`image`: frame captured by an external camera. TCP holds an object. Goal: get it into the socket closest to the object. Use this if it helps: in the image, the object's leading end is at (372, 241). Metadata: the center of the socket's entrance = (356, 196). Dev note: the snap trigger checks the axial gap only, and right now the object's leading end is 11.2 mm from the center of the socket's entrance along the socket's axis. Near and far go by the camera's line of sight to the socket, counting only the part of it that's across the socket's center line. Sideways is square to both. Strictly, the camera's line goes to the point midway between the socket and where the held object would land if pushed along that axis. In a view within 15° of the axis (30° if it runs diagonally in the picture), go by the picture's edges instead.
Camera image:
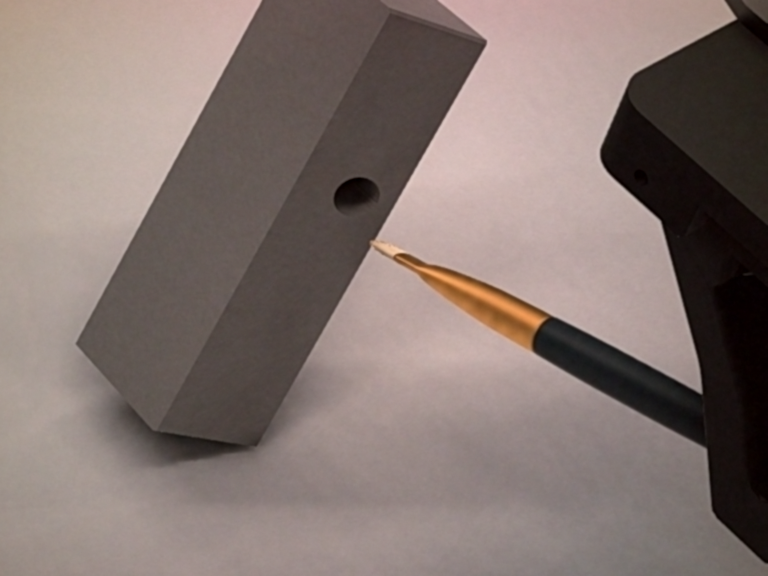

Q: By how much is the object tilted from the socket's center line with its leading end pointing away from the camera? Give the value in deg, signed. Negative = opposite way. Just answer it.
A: -5
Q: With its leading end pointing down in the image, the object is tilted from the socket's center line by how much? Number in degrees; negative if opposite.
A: 12
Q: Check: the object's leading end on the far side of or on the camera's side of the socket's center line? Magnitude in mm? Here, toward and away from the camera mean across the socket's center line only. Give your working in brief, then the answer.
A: Leading end at (372, 241), socket at (356, 196)
Gap along the axis ≈ 11.2 mm
Pushed straight in, it lands at (339, 210)
Its miss has a component of 3.5 px towards the camera
Scale that way ≈ 3.53 px/mm
Offset = 3.5 / 3.53 = 1.0 mm
=> camera's side, 1.0 mm
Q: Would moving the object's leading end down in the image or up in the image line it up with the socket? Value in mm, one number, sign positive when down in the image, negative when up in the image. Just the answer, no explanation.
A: -4.1
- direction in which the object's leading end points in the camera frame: [-0.72, -0.40, 0.56]
